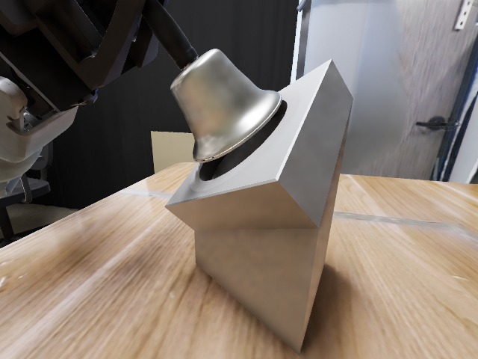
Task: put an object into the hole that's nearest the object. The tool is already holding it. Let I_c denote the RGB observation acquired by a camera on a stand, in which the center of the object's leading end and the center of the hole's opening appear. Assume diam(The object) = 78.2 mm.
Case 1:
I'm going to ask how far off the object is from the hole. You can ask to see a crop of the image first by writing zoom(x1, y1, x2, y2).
zoom(70, 0, 320, 250)
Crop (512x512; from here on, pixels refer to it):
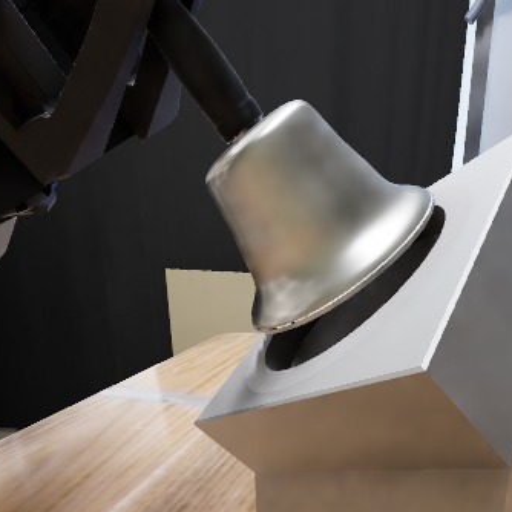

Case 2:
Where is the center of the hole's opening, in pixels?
(347, 284)

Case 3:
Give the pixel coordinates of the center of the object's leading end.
(339, 260)

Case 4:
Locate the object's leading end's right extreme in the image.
(427, 193)

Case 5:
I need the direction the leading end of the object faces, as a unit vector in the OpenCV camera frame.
[0.56, 0.69, 0.45]

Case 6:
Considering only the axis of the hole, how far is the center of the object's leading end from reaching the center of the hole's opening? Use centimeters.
0.6 cm

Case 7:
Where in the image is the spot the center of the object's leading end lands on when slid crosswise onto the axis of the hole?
(336, 272)

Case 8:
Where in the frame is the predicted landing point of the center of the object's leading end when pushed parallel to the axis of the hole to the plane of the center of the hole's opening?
(349, 272)

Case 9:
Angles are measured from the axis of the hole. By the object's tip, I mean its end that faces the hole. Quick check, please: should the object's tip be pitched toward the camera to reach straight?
Yes

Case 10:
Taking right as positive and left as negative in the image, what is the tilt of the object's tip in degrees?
-5°

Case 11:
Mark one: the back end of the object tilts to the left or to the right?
right

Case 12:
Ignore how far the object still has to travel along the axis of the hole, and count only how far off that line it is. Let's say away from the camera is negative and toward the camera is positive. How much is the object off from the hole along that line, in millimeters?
-11 mm

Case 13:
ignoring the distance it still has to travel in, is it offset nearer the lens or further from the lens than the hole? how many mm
further from the lens, 11 mm
